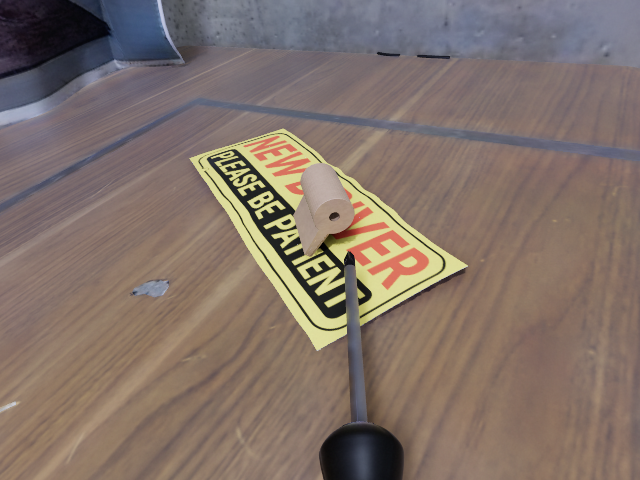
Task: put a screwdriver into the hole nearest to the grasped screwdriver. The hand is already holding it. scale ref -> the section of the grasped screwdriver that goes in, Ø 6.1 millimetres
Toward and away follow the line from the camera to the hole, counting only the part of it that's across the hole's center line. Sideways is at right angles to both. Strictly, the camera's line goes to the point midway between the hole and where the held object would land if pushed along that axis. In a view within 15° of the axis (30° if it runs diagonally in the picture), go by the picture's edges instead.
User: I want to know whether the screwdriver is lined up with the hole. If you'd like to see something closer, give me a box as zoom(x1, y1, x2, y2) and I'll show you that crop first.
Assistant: zoom(300, 200, 400, 300)
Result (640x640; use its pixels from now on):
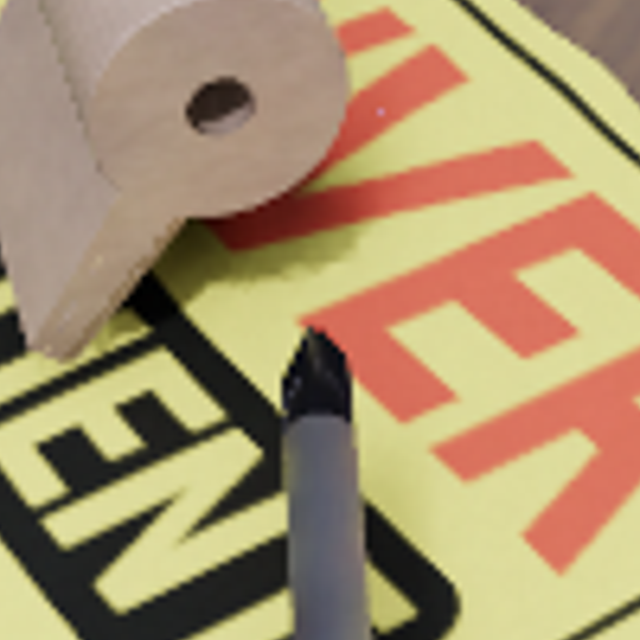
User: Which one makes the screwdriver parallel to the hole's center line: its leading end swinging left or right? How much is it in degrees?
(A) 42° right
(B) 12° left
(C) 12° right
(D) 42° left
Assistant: B
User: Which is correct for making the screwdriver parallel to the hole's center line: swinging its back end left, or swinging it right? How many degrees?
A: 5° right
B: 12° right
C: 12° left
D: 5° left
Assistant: B
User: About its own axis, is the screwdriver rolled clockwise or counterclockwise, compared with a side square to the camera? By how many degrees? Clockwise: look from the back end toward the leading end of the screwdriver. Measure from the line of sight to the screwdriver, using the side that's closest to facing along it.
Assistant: Can't tell exactly from this view: probably between 36° clockwise and 6° clockwise. I'd look again from closer, or from another side.
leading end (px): (313, 332)
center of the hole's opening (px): (220, 108)
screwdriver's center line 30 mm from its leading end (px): (327, 580)
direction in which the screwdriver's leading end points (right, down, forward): [0.02, -0.61, 0.79]
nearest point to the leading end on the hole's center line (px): (316, 332)
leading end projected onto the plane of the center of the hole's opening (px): (217, 107)
